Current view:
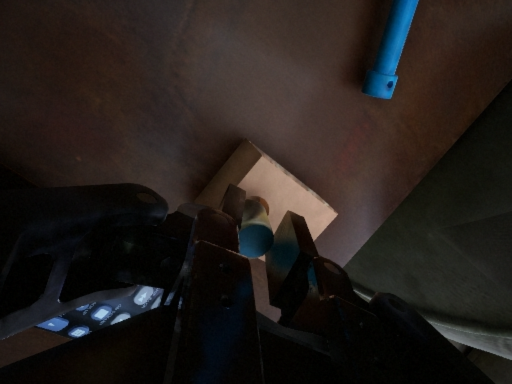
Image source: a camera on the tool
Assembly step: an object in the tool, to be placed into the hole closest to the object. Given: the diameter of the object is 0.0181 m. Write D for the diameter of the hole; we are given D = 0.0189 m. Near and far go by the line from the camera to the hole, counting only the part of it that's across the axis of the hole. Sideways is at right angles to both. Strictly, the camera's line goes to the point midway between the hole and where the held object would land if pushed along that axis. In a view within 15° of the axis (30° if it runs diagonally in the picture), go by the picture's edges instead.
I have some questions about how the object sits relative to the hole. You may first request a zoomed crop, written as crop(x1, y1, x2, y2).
crop(190, 160, 290, 260)
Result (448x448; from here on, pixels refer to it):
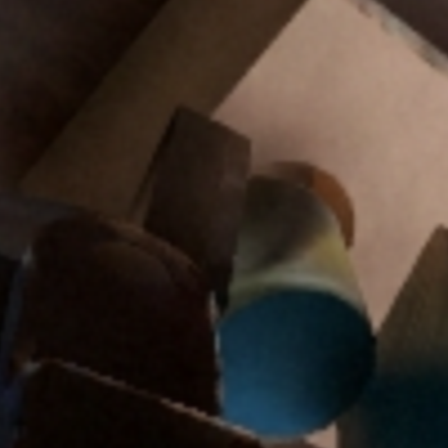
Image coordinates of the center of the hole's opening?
(268, 243)
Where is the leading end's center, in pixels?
(250, 250)
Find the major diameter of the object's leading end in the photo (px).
184
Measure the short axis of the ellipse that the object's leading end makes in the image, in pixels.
150
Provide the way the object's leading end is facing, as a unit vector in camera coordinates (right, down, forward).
[-0.16, -0.50, 0.85]
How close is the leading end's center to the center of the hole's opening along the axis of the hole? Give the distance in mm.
2.7 mm
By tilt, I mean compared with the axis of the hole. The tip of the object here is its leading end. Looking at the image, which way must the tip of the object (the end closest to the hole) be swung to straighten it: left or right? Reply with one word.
left
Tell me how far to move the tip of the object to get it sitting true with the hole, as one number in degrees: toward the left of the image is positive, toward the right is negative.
11°
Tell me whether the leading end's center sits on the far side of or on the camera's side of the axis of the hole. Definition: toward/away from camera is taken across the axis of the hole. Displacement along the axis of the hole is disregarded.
Camera's side
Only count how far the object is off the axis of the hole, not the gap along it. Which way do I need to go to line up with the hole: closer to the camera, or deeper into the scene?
Deeper into the scene.
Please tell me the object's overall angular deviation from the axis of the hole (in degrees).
12
